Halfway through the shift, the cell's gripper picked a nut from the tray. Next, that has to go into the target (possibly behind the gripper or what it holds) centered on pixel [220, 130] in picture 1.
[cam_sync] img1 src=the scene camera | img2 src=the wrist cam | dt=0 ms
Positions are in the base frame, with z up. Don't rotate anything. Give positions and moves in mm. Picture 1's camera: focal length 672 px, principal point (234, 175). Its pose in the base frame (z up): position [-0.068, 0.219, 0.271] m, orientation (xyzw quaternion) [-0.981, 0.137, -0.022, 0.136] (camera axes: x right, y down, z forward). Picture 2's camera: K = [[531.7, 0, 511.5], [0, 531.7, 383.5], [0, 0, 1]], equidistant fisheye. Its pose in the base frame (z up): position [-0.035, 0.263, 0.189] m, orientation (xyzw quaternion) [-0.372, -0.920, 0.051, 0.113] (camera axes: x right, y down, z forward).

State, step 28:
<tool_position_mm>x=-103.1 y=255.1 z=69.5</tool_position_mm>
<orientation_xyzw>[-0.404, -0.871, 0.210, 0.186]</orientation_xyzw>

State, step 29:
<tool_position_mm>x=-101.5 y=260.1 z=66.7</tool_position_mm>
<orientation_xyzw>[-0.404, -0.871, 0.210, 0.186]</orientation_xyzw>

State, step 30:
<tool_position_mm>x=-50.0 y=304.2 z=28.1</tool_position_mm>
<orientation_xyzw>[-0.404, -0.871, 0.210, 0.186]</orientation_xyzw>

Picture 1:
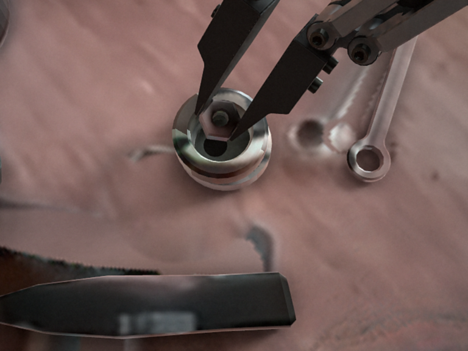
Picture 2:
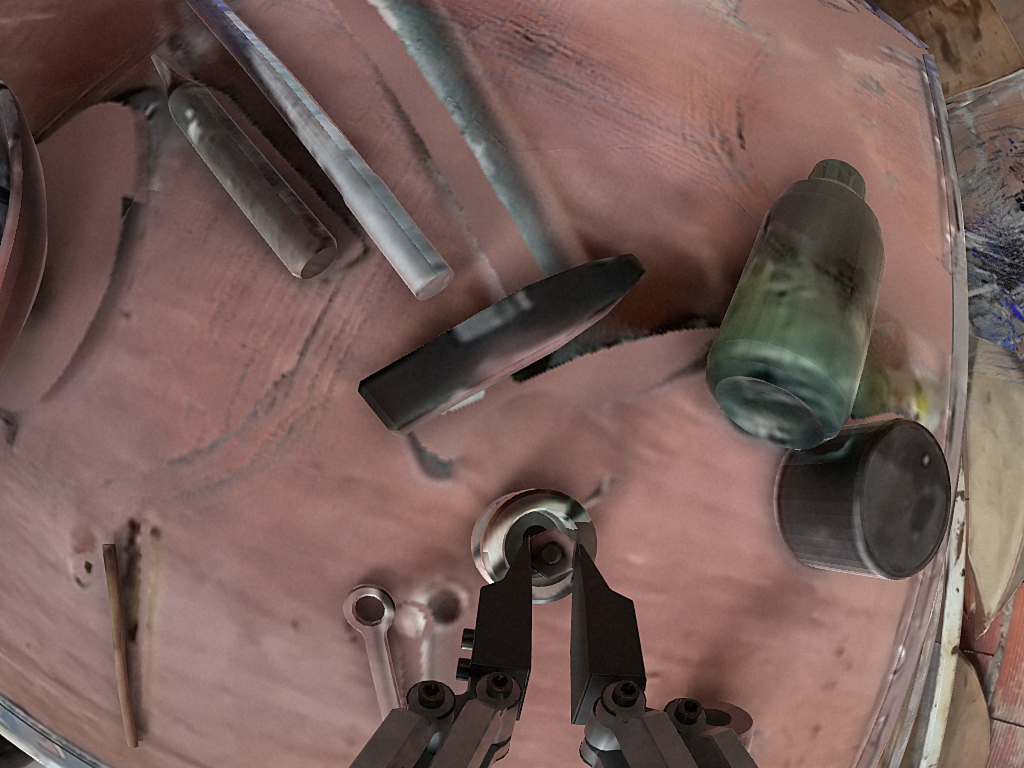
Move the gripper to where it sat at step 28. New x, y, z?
x=-103.1 y=255.1 z=69.5
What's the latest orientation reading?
[-0.404, -0.871, 0.210, 0.186]
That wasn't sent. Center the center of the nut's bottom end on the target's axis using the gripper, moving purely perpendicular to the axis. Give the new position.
x=-50.2 y=302.6 z=28.1
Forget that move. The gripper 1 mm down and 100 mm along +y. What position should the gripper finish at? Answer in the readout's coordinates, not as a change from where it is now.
x=-50.0 y=404.2 z=27.1
